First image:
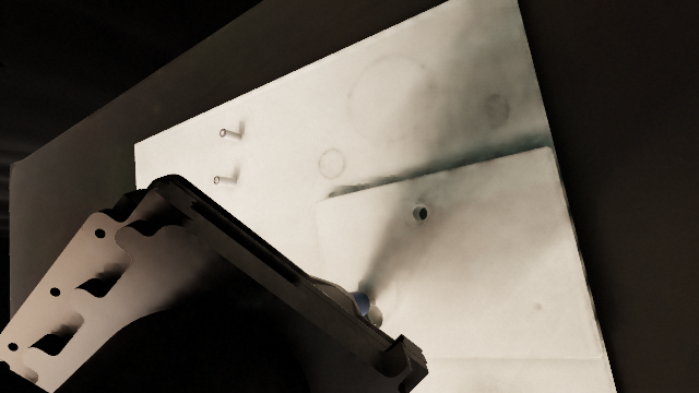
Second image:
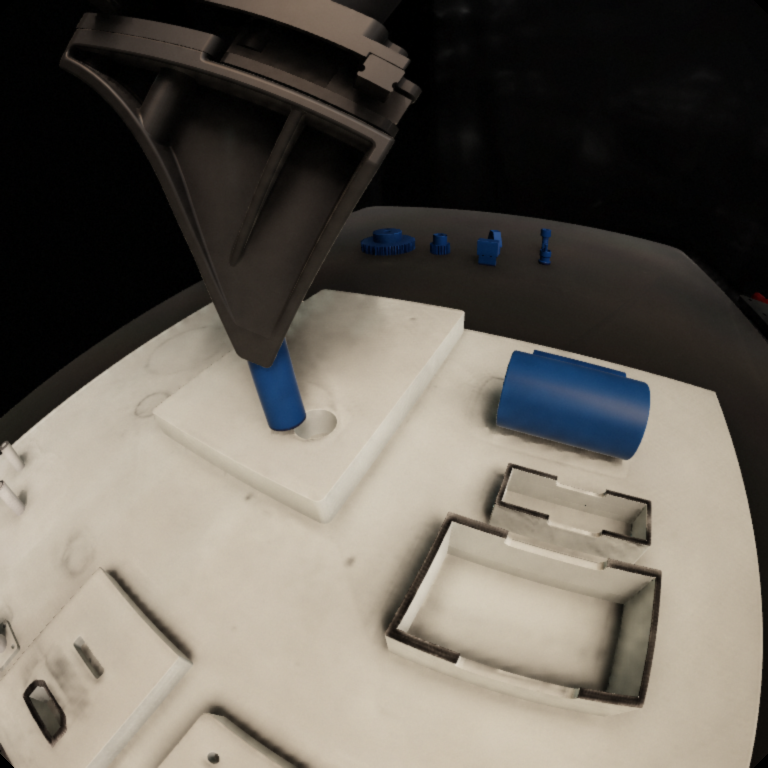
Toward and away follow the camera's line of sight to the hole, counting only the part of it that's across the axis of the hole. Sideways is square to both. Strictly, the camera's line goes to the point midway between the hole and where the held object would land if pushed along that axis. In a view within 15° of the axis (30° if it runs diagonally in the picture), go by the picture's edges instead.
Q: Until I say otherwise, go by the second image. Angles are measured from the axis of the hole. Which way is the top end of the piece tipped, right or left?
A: It's tipped left.
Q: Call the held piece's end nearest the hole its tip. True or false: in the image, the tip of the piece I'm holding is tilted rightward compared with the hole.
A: True
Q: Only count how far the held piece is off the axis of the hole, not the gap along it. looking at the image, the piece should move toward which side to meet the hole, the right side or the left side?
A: the right side
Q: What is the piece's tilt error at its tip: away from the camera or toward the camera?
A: The tip is off by 9° toward the camera.
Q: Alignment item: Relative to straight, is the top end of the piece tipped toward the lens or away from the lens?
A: The top end is tipped 9° away from the lens.
